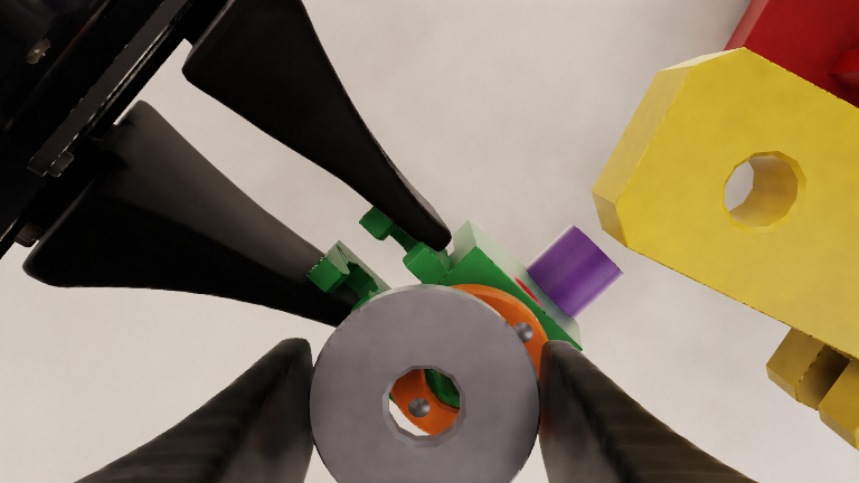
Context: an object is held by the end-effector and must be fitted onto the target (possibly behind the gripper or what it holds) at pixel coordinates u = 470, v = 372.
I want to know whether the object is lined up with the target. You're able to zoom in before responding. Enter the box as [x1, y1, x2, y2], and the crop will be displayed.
[230, 73, 640, 483]
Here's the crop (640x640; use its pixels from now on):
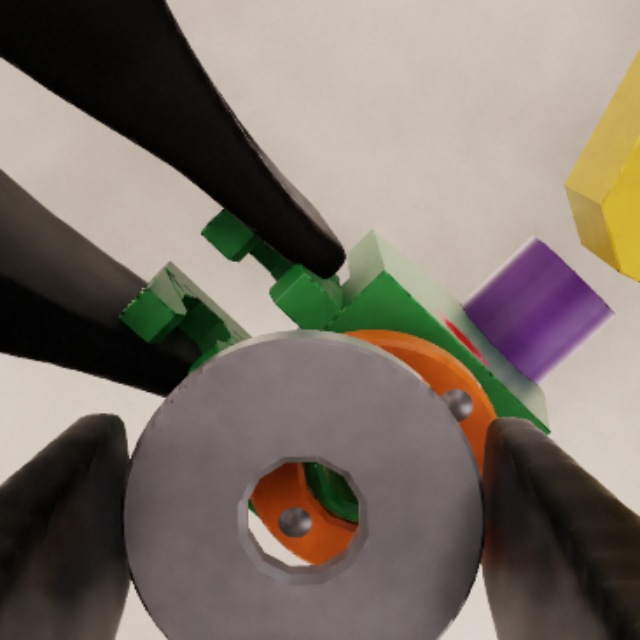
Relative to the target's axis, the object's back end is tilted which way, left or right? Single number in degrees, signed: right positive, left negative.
+1
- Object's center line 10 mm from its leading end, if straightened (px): (302, 533)
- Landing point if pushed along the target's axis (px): (305, 465)
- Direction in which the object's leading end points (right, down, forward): [0.01, -0.03, 1.00]
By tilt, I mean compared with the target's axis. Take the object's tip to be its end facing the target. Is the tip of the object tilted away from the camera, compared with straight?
Yes
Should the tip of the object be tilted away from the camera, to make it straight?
No
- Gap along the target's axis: 0.010 m
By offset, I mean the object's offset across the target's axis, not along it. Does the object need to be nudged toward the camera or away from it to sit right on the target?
Away from it
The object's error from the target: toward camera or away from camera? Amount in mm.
Toward camera, 1 mm.
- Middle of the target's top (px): (374, 467)
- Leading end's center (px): (304, 496)
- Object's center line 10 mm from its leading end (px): (302, 519)
